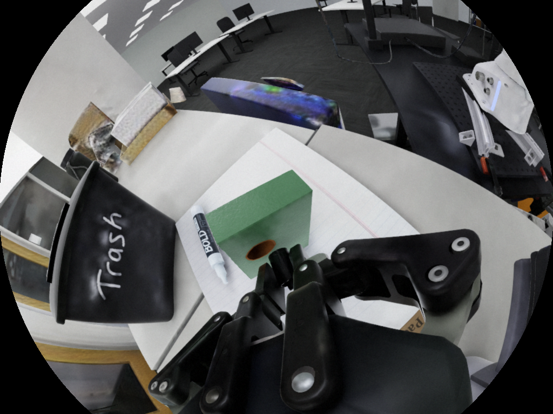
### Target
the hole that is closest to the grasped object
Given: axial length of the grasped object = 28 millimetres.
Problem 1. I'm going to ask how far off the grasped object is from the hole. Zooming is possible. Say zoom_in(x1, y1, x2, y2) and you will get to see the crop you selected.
zoom_in(240, 200, 340, 300)
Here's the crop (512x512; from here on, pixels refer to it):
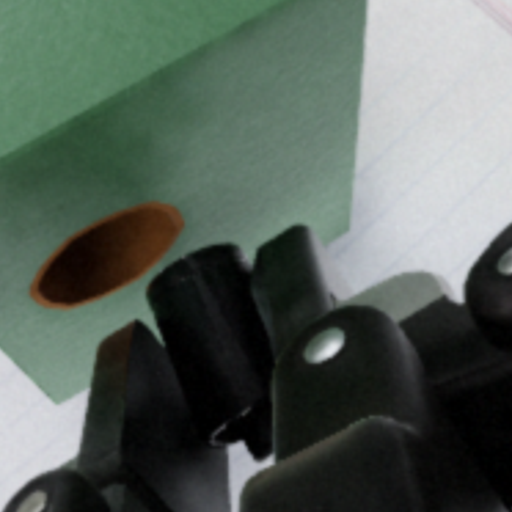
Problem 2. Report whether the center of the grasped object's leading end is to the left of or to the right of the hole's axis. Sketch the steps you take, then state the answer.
Leading end at [193, 272], hole at [108, 258]
Gap along the axis ≈ 8.7 mm
Pushed straight in, it lands at [162, 224]
Its miss has a component of 63.6 px to the right
Scale that way ≈ 7.06 px/mm
Offset = 63.6 / 7.06 = 9.0 mm
Answer: Right
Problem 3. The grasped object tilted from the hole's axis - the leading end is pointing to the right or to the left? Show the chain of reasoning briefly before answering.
Leading end at [193, 272]
20 mm back along its center line: [259, 397]
If it were straight, that would be at [272, 390]
The difference has a component of 14.6 px to the left
At about 7.69 px/mm, that's 14.6 / 7.69 = 1.9 mm
Its tail end leans asin(1.9 / 20) = 5° that way, so its leading end points to the right
Answer: Right
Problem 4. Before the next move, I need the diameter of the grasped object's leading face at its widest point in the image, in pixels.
109
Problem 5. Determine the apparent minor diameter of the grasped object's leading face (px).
39
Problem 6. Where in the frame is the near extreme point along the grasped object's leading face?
[184, 254]
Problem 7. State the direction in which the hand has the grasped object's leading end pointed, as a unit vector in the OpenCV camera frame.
[-0.42, -0.71, 0.56]
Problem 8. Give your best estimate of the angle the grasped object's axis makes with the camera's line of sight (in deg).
69
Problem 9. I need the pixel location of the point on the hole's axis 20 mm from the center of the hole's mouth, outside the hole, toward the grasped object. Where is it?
[180, 374]
